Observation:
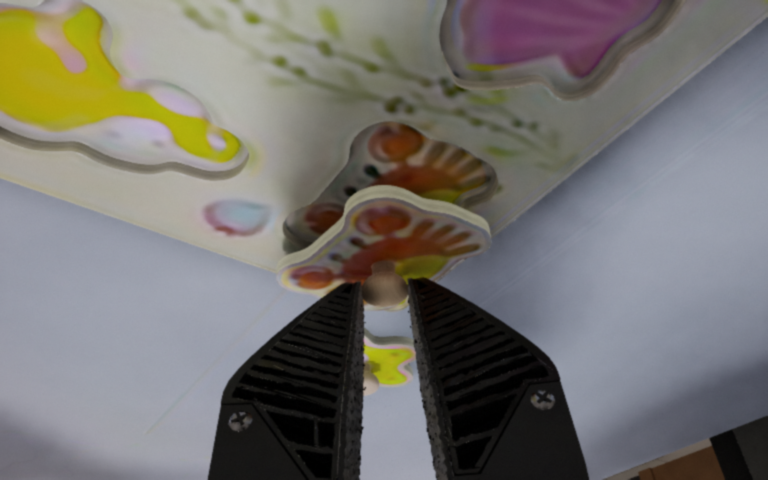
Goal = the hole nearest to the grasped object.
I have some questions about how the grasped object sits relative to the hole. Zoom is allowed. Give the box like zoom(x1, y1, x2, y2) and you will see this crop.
zoom(220, 100, 600, 480)
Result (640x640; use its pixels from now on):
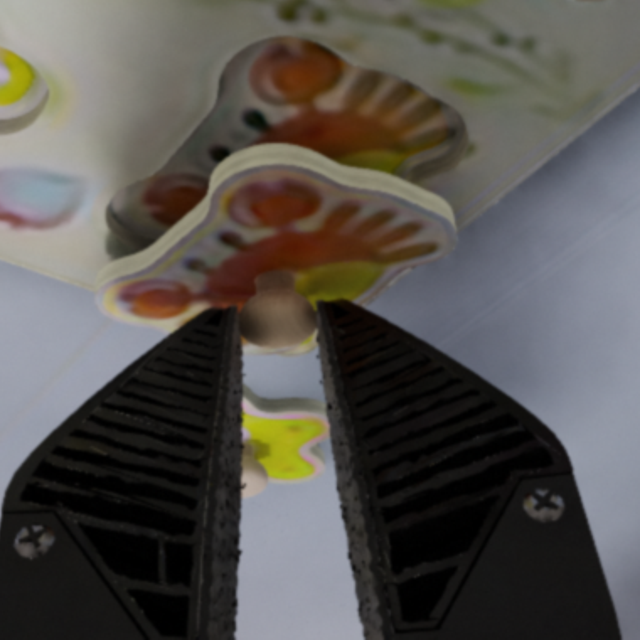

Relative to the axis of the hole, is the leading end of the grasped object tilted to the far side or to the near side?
Near side

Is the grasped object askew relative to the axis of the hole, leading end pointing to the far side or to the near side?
Near side

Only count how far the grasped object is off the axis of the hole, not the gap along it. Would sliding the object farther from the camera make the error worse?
Yes

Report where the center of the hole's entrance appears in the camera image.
[279, 183]

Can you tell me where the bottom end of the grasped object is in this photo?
[266, 255]

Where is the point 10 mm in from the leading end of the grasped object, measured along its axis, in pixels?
[269, 307]

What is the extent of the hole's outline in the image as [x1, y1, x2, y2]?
[108, 39, 466, 295]

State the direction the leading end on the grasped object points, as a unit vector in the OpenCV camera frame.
[-0.05, -0.85, 0.52]

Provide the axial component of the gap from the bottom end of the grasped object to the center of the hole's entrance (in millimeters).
9.7 mm

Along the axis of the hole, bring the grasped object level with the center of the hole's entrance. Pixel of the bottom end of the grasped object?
[264, 212]
